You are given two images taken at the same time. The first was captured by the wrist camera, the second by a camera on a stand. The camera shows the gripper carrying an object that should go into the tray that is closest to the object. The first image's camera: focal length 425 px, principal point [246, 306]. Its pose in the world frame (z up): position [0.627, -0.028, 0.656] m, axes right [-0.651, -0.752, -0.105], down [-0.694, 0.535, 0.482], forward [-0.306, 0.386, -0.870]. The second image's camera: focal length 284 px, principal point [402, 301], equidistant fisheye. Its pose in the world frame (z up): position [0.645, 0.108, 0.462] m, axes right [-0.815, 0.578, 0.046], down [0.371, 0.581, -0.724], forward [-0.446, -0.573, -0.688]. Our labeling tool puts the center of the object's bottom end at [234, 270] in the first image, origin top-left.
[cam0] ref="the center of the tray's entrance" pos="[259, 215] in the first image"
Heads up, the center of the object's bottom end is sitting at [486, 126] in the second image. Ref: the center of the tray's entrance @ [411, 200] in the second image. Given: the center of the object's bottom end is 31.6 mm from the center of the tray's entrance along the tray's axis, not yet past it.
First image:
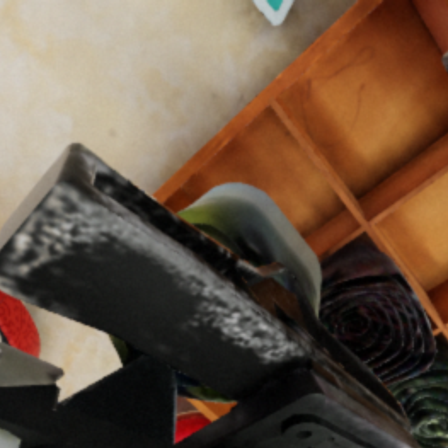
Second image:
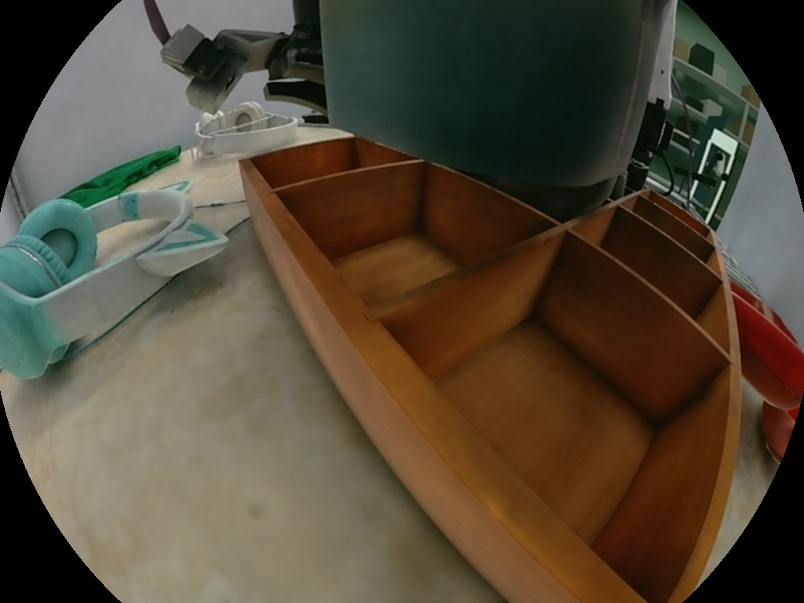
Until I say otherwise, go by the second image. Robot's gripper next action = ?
Tilt the object's tail end 4 degrees farther from the camera, pivoting on its leading end. Shift the object 21.3 mm left and 9.3 mm farther from the camera. Then guide it straight in.
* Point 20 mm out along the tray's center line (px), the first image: [256, 226]
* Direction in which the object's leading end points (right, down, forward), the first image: [0.18, -0.45, 0.88]
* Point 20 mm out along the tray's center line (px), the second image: [414, 147]
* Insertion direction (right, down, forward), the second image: [-0.05, 0.72, 0.69]
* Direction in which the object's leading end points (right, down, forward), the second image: [-0.01, 0.68, 0.74]
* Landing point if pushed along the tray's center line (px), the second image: [470, 219]
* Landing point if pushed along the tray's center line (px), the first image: [241, 248]
